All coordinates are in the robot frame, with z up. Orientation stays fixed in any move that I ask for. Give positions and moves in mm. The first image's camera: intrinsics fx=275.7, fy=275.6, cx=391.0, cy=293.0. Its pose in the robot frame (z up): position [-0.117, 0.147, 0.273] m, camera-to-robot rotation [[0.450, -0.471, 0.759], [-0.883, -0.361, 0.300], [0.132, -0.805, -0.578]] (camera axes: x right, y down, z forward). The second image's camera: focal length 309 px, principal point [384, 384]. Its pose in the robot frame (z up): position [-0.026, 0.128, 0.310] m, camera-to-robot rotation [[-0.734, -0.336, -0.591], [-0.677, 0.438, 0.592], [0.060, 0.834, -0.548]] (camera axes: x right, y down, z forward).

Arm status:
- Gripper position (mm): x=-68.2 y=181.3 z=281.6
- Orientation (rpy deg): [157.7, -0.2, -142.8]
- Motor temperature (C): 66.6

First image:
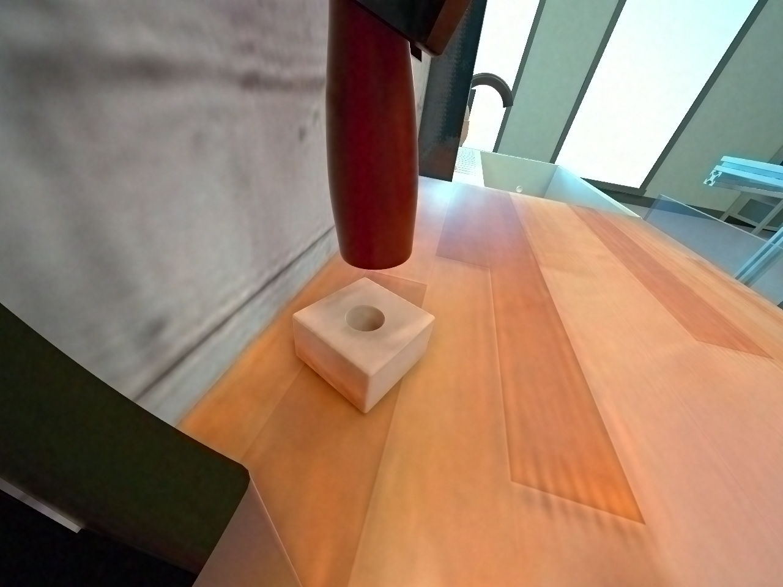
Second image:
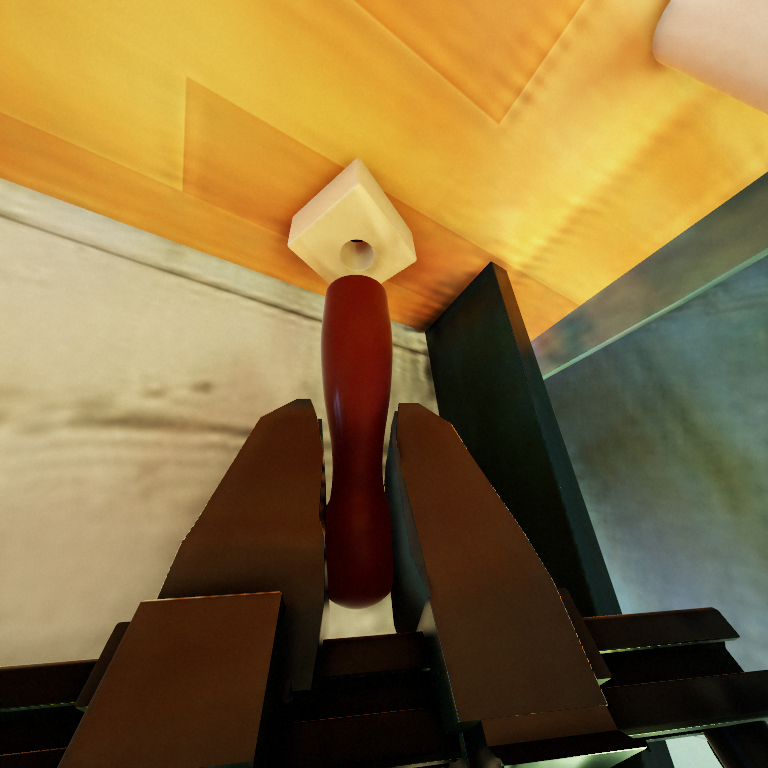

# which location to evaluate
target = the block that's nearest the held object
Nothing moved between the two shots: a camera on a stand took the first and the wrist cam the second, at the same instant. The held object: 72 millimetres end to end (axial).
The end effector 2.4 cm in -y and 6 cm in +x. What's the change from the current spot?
x=60.0 y=-24.0 z=0.0
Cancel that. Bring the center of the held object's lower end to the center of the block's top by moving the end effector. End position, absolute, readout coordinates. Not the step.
x=-68.1 y=182.0 z=261.1
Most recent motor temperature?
66.6 C
